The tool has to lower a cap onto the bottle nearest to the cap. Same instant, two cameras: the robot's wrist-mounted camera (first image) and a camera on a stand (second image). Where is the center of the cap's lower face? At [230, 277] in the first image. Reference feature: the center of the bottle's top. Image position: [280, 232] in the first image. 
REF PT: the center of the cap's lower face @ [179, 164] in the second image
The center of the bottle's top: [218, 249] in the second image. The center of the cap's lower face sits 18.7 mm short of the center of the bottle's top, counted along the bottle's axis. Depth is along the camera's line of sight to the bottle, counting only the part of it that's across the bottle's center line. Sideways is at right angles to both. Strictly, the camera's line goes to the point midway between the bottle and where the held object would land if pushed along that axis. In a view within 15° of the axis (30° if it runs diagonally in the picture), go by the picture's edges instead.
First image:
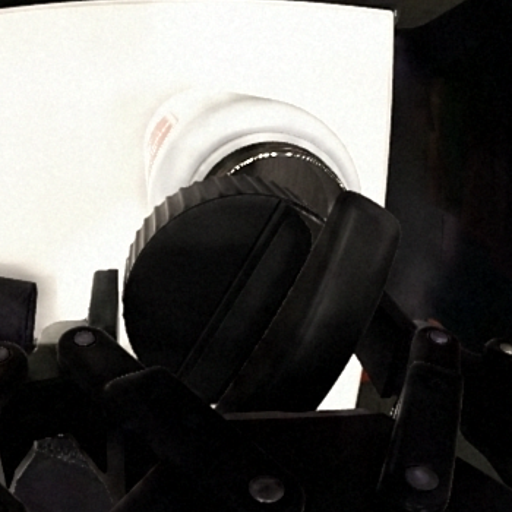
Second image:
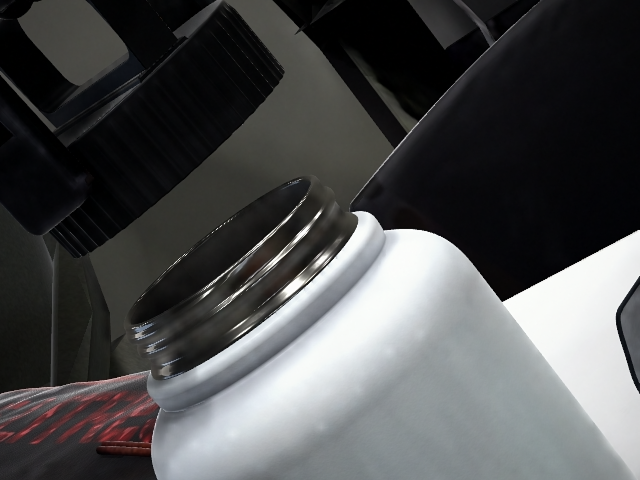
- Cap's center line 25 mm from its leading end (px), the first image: [245, 314]
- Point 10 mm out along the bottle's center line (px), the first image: [286, 240]
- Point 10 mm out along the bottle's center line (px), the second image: [192, 216]
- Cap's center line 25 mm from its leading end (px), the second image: [110, 87]
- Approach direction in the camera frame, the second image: [0.60, 0.78, 0.18]
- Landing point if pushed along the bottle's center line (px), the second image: [227, 224]
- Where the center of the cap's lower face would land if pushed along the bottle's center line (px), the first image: [222, 258]
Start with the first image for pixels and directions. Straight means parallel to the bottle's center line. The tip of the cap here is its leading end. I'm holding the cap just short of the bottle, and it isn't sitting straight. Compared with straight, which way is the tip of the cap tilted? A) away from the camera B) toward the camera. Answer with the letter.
B
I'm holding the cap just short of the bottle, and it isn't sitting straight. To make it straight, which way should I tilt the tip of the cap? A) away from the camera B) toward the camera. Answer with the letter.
A
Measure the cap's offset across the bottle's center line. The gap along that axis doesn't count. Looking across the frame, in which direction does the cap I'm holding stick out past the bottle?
To the left.
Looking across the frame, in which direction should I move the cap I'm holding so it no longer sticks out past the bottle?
To the right.
